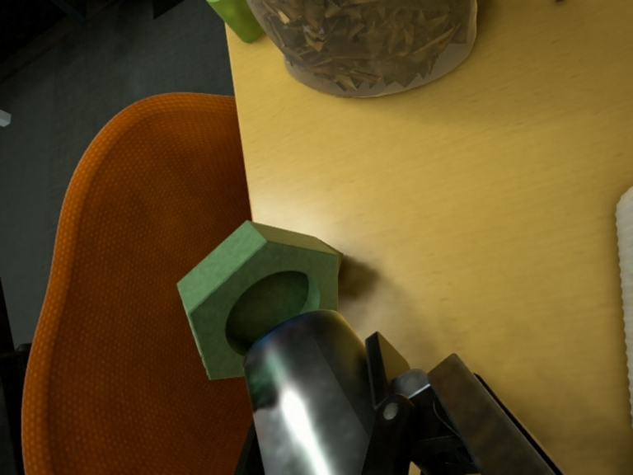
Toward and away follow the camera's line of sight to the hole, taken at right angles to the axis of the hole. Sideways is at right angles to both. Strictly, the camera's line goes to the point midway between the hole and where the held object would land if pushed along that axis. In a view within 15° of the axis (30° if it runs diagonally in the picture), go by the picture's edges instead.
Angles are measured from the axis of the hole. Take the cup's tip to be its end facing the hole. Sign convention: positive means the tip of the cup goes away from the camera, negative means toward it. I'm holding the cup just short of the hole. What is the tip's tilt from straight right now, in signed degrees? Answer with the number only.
-13
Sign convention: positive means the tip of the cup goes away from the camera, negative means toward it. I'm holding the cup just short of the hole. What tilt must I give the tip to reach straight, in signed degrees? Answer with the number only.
13
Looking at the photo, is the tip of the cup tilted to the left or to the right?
To the right.
